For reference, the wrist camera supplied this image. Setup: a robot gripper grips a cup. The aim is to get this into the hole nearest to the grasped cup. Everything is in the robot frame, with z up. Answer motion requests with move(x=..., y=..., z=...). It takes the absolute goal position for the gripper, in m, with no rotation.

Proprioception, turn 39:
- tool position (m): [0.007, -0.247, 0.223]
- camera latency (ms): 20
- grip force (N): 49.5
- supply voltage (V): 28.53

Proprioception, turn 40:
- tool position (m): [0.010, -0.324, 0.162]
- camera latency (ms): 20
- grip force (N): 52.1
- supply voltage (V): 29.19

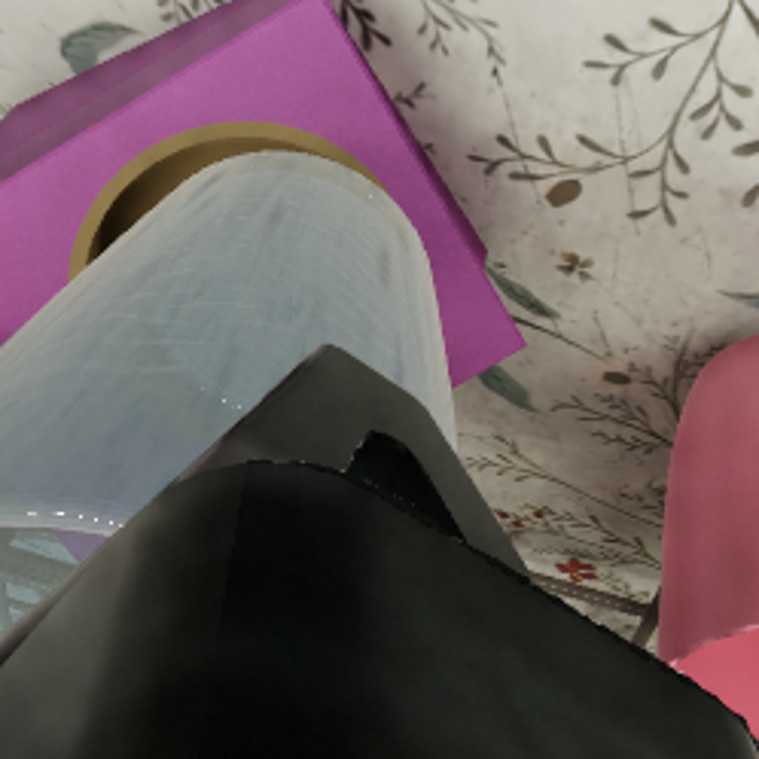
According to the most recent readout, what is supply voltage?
29.19 V

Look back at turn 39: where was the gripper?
[0.007, -0.247, 0.223]
